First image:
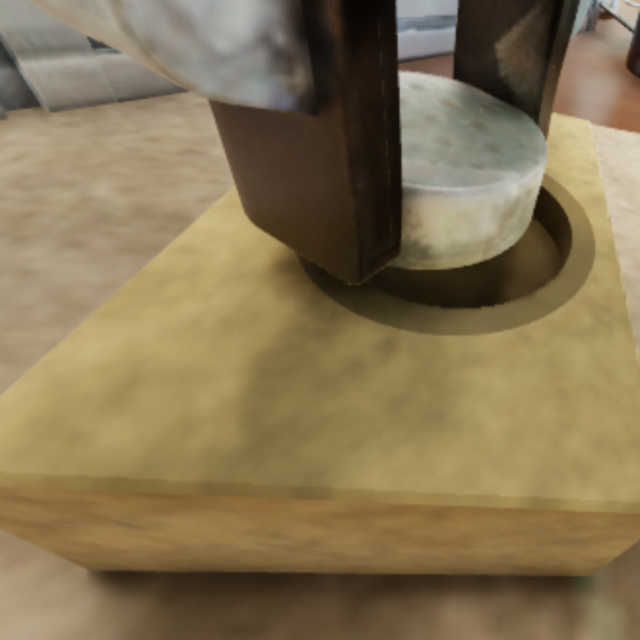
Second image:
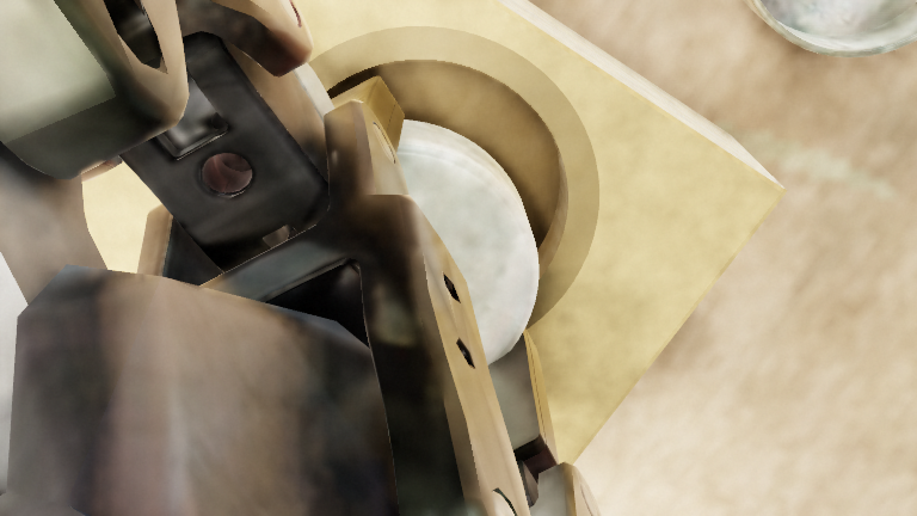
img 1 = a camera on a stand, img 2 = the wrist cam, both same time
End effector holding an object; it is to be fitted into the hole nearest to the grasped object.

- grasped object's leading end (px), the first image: x=427, y=195
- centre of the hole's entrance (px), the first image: x=460, y=215
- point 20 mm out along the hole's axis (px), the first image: x=471, y=121
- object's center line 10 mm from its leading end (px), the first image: x=430, y=149
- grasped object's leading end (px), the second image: x=398, y=243
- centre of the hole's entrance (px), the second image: x=422, y=203
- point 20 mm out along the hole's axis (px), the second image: x=425, y=251
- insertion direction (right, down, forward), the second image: [-0.05, -0.38, 0.92]
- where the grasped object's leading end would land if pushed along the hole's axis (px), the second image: x=398, y=236
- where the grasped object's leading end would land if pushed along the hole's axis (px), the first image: x=426, y=208
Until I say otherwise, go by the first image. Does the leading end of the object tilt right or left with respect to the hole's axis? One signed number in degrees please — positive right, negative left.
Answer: -1.1
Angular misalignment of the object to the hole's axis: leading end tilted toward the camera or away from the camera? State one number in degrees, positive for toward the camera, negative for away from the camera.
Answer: 0.3
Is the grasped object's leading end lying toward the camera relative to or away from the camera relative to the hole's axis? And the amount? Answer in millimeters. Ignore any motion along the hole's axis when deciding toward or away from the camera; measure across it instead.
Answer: 1 mm away
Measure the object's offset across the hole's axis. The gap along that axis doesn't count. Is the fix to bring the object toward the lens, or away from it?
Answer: Toward the lens, 1 mm.
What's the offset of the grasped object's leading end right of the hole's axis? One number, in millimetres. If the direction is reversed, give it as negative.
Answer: -7
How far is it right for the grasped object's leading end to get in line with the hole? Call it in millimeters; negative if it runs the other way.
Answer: 7
